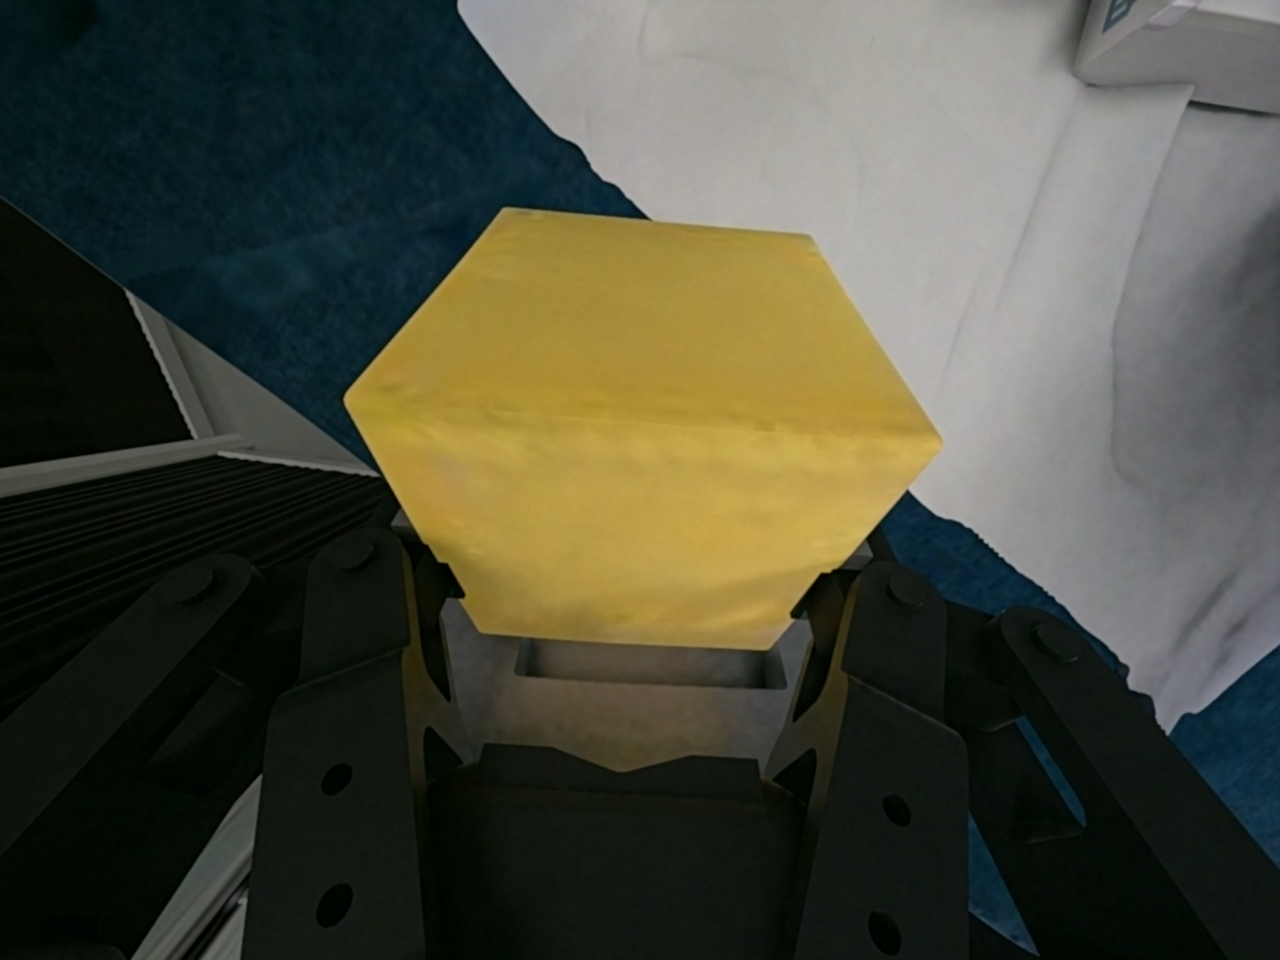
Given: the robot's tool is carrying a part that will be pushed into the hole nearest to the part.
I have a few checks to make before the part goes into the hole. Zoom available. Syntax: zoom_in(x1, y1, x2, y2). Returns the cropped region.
zoom_in(170, 80, 850, 760)
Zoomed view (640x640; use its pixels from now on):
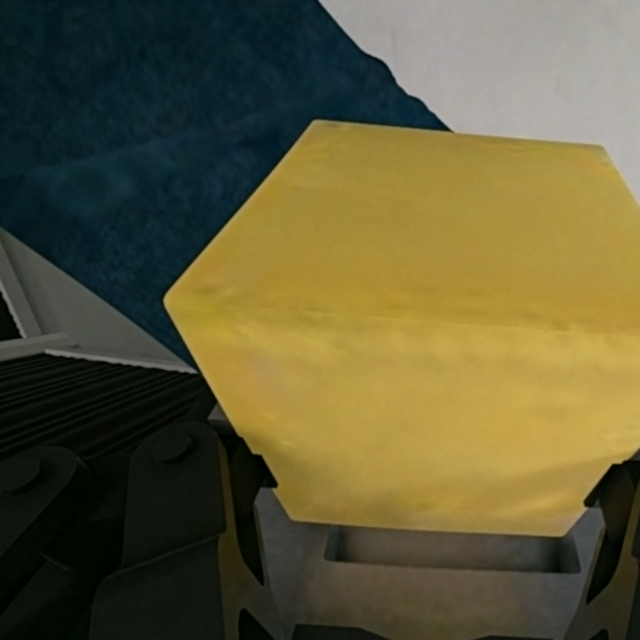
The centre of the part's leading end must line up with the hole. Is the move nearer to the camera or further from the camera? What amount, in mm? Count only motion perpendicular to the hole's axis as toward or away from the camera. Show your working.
Leading end at x=435, y=419, hole at x=454, y=462
Gap along the axis ≈ 26.1 mm
Pushed straight in, it lands at x=431, y=469
Its miss has a component of 9.8 px nearer to the camera
Scale that way ≈ 2.28 px/mm
Offset = 9.8 / 2.28 = 4.3 mm
Answer: 4.3 mm further
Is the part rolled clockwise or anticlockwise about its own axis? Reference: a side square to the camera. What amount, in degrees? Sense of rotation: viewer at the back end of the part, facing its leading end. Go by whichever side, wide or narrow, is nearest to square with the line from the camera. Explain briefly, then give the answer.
Across its leading end, its midline runs from x=323, y=411 to x=546, y=427
Square to the camera, that would run from x=323, y=409 to x=546, y=430
So it's rolled about 1° anticlockwise
Answer: 1° anticlockwise
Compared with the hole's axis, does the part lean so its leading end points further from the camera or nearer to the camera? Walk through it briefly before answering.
Leading end at x=435, y=419
50 mm back along its center line: x=447, y=288
If it were straight, that would be at x=447, y=271
The difference has a component of 14.1 px nearer to the camera
At about 2.07 px/mm, that's 14.1 / 2.07 = 6.8 mm
Its back end leans asin(6.8 / 50) = 8° that way, so its leading end points further from the camera
Answer: further
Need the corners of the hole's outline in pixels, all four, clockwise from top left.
x=367, y=385, x=541, y=397, x=583, y=577, x=322, y=561
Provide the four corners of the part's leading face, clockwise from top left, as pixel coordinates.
x=346, y=335, x=533, y=349, x=564, y=541, x=289, y=523
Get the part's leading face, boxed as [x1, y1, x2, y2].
[289, 335, 564, 541]
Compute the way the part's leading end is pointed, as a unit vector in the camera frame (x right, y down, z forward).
[-0.07, 0.66, 0.75]
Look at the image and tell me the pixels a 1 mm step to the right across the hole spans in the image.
2.7
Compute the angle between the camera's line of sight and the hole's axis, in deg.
37
